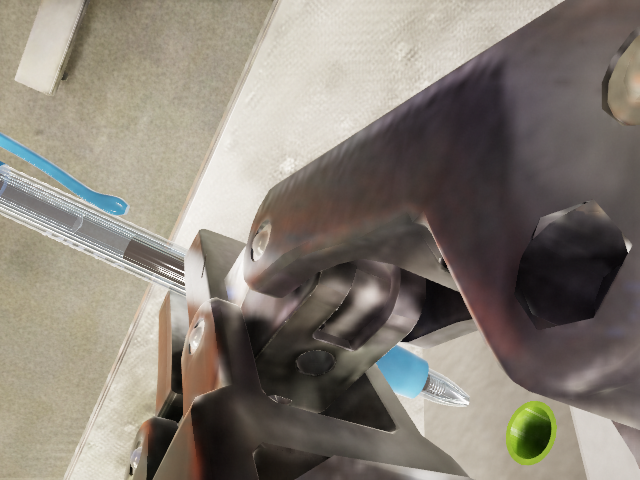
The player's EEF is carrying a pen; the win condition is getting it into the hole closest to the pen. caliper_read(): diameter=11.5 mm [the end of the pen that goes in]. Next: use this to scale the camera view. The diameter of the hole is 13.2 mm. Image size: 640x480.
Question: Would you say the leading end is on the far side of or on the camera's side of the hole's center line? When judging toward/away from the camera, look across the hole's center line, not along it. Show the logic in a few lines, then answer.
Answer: Leading end at (466, 401), hole at (530, 432)
Gap along the axis ≈ 22.2 mm
Pushed straight in, it lands at (534, 434)
Its miss has a component of 5.4 px towards the camera
Scale that way ≈ 3.11 px/mm
Offset = 5.4 / 3.11 = 1.7 mm
So: Camera's side

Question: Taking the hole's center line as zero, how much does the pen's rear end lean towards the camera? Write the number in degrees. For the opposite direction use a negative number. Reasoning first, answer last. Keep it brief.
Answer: If it were straight, the pen would be seen about 53° from end-on
It's seen about 61° from end-on
Its rear end leans 61 - 53 = 8° away from the camera, so its leading end points towards the camera
So: -8
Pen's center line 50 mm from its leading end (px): (275, 313)
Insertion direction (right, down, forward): [0.84, 0.46, 0.29]
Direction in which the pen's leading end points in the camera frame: [0.89, 0.43, 0.15]
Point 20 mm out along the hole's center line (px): (469, 402)
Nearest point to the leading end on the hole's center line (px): (462, 399)
